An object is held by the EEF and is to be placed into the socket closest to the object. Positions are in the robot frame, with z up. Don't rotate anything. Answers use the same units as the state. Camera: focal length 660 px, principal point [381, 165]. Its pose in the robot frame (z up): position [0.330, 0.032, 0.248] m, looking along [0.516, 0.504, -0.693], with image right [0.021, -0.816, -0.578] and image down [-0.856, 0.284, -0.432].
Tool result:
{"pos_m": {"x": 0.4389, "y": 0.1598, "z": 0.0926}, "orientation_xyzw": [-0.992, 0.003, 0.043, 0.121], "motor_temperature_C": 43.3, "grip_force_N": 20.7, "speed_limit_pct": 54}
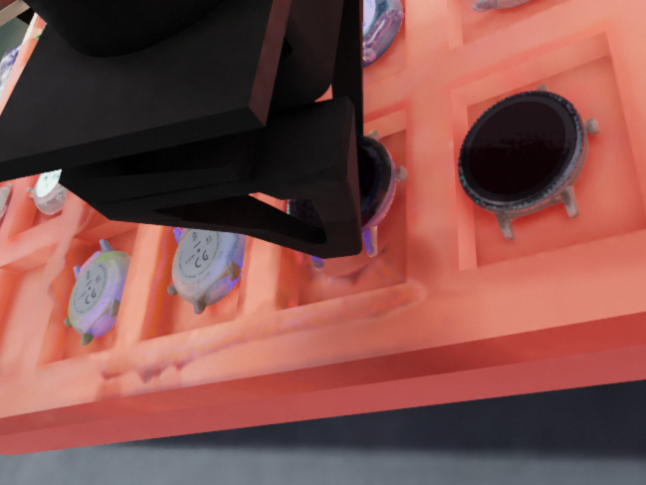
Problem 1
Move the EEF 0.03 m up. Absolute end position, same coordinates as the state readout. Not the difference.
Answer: {"x": 0.4389, "y": 0.1598, "z": 0.1226}

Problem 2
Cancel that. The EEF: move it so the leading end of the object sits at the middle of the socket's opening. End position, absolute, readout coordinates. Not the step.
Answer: {"x": 0.4393, "y": 0.1668, "z": 0.0894}
